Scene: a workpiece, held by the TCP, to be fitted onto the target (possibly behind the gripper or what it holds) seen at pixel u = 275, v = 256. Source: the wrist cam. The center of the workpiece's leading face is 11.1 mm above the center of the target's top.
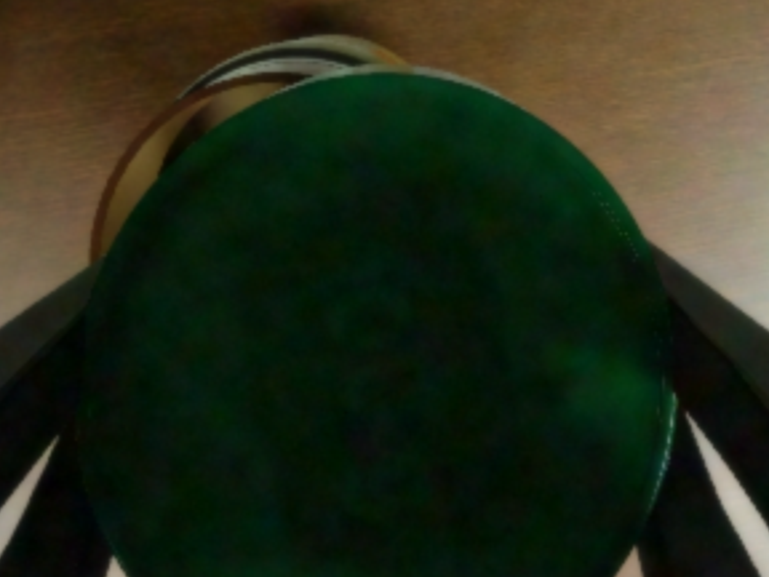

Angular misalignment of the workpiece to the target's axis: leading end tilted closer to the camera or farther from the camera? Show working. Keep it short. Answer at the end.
If it were straight, the workpiece would be seen about 25° from end-on
It's seen about 24° from end-on
Its rear end leans 25 - 24 = 1° closer to the camera, so its leading end points farther from the camera
Final answer: Farther

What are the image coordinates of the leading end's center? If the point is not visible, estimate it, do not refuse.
(386, 297)

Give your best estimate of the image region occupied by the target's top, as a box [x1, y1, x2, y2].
[89, 71, 457, 447]

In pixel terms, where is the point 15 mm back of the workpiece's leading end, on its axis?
(383, 354)

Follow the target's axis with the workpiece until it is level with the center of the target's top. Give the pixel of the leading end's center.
(388, 264)

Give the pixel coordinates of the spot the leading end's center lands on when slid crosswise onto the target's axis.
(257, 288)
